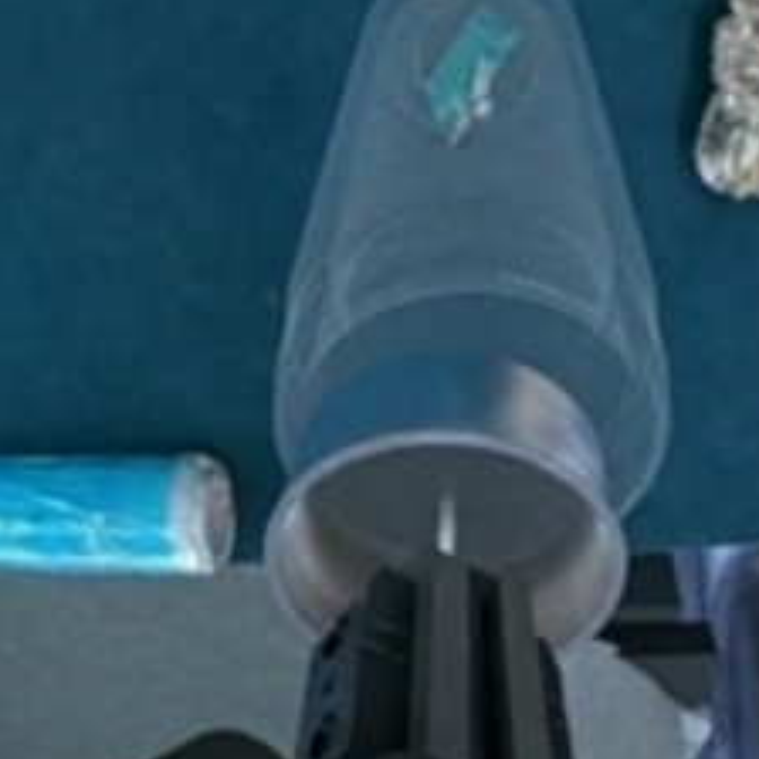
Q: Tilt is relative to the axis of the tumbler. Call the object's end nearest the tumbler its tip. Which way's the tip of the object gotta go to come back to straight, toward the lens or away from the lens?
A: Toward
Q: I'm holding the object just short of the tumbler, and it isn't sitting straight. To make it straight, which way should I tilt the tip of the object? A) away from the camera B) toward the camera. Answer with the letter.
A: B
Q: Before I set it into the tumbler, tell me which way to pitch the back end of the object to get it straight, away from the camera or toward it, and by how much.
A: Away from the camera by 3°
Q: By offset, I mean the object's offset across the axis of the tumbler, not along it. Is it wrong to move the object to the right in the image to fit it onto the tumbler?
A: No
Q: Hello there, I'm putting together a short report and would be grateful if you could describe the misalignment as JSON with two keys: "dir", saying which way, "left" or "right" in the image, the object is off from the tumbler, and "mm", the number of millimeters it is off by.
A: {"dir": "left", "mm": 3.5}
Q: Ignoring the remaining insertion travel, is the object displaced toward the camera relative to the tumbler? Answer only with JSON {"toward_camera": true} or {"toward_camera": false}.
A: {"toward_camera": false}
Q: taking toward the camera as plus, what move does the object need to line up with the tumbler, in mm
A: +5.1 mm
